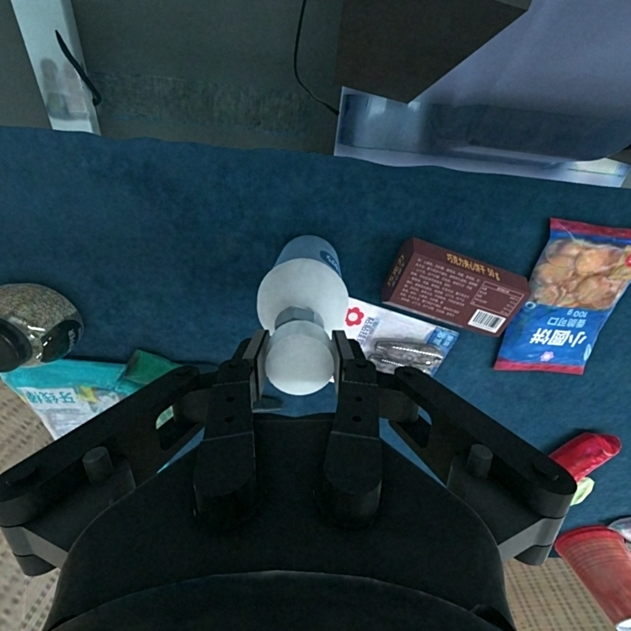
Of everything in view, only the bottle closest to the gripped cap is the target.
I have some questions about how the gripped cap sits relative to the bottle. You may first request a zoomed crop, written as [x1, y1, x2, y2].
[230, 280, 350, 400]
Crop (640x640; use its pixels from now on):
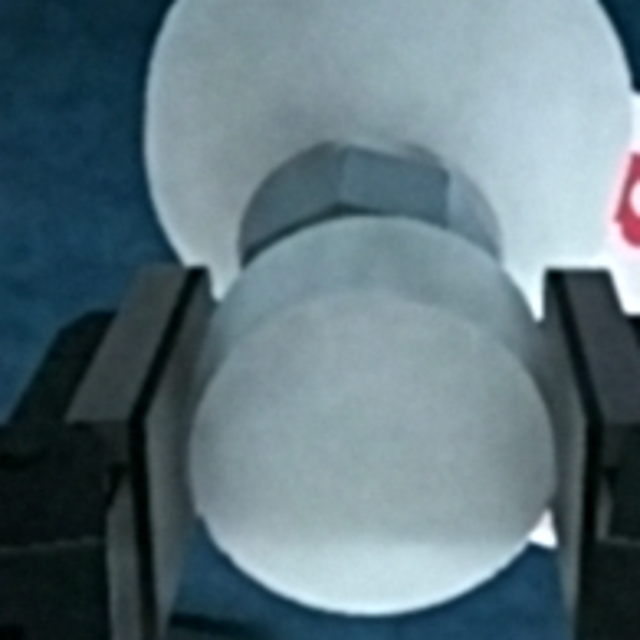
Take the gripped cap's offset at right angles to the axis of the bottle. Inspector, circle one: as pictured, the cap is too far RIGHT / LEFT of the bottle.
Right
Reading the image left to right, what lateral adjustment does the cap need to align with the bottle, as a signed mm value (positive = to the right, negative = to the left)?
-2 mm
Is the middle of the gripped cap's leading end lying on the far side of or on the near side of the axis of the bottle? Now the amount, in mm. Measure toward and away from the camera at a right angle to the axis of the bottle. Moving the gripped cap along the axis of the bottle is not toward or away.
Near side, 1 mm
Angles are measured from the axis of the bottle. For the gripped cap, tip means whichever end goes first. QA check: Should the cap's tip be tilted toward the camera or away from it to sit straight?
The tip should be tilted 7° toward the camera.
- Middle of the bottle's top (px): (360, 322)
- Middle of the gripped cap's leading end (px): (374, 375)
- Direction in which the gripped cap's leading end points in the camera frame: [-0.04, -0.36, 0.93]
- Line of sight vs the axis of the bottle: 33 degrees
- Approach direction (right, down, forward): [0.02, -0.47, 0.88]
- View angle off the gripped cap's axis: 28 degrees
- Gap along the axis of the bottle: 10 mm
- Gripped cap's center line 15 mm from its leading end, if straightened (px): (363, 466)
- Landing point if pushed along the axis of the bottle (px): (381, 321)
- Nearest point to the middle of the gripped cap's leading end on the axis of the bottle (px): (352, 376)
